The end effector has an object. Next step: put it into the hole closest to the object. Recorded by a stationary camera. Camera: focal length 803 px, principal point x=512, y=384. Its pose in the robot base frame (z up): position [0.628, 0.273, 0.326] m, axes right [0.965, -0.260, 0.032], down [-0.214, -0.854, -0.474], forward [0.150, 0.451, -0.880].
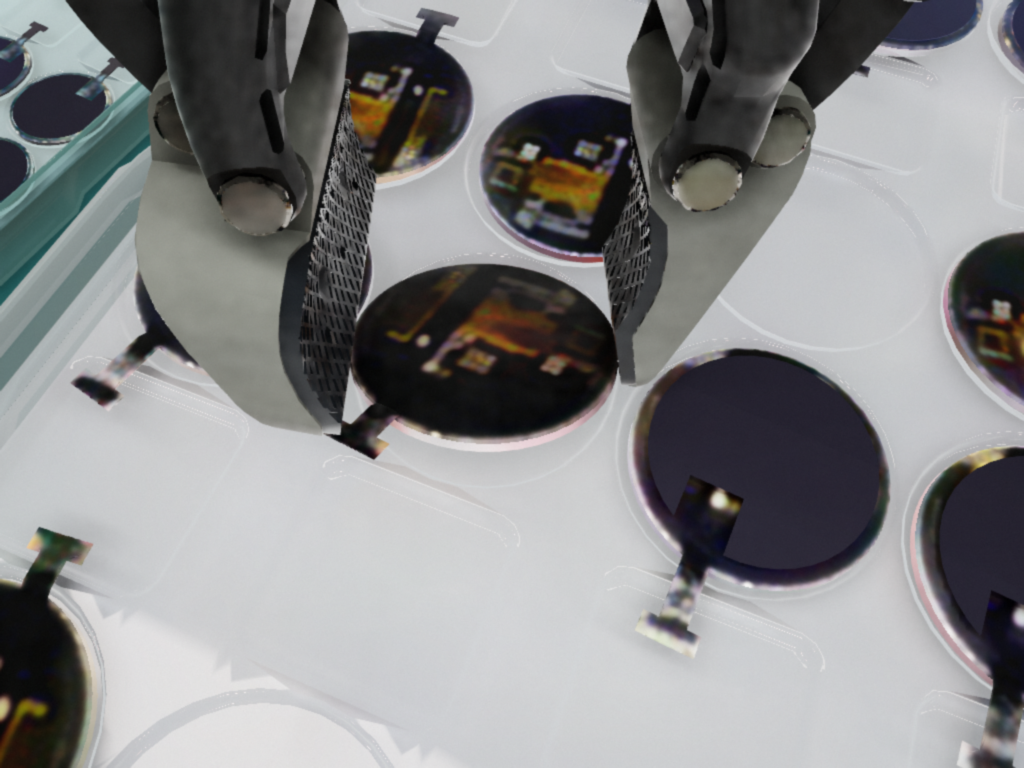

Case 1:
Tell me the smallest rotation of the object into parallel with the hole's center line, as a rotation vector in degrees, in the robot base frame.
[17, -5, 0]
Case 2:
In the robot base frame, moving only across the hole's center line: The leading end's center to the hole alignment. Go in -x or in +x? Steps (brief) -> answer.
Move right ≈ 0.1 mm, along [0.97, -0.25, 0.00]
Move away from the camera ≈ 3.0 mm, along [0.25, 0.97, 0.00]
x: 0.1 × 0.97 + 3.0 × 0.25 = 0.8 mm
=> +x
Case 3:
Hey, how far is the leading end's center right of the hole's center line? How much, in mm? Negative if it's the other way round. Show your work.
Leading end at x=484, y=354, hole at x=485, y=365
Gap along the axis ≈ 9.1 mm
Pushed straight in, it lands at x=484, y=379
Its miss has a component of 0.8 px left
Scale that way ≈ 5.45 px/mm
Offset = 0.8 / 5.45 = 0.1 mm
=> -0.1
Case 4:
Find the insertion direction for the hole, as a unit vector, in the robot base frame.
[0.00, 0.00, -1.00]
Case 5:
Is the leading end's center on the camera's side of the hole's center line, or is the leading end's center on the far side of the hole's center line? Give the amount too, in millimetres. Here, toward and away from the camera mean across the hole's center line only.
3.0 mm to the camera's side
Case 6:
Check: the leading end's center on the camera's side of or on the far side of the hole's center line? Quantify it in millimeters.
3.0 mm to the camera's side
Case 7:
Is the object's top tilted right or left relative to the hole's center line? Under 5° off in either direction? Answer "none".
none
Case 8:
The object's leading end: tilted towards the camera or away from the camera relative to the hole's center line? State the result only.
Towards
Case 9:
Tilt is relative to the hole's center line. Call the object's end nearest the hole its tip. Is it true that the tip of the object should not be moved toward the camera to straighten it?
Yes
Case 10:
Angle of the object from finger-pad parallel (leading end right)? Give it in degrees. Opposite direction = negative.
-1
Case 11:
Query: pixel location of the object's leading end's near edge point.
x=485, y=454
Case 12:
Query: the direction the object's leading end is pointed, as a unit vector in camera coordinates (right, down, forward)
[-0.04, 0.72, 0.69]
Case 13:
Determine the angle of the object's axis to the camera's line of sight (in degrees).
48
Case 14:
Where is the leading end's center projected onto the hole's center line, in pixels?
x=485, y=339
